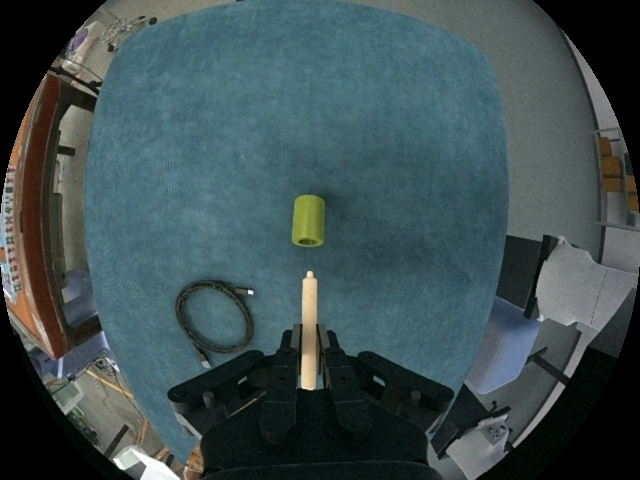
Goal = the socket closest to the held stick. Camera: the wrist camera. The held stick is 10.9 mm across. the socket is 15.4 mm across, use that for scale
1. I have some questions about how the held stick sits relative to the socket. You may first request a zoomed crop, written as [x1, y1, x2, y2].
[250, 200, 380, 330]
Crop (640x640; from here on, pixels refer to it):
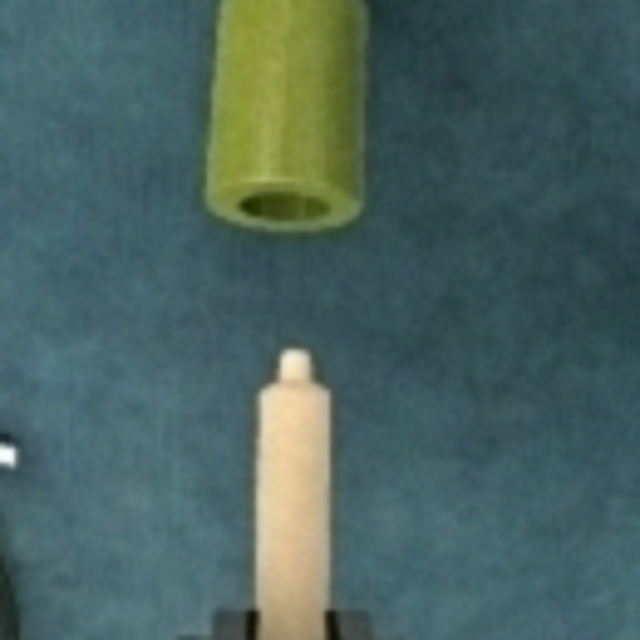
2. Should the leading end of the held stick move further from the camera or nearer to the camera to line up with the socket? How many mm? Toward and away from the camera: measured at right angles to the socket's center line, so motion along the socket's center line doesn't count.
Unclear from this view: probably between 2.0 mm further and 13.0 mm further. I'd look again from closer, or from another side.
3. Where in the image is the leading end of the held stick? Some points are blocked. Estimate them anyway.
(296, 351)
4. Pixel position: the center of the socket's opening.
(283, 207)
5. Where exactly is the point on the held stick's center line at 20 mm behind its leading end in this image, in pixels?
(293, 477)
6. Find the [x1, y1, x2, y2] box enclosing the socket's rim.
[237, 192, 329, 221]
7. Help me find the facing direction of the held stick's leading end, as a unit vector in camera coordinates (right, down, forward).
[0.01, -0.95, 0.32]
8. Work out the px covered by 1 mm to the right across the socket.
5.9
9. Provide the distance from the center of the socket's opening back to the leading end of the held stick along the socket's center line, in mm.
25.6 mm
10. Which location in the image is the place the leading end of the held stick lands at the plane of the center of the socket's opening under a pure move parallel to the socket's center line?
(302, 198)
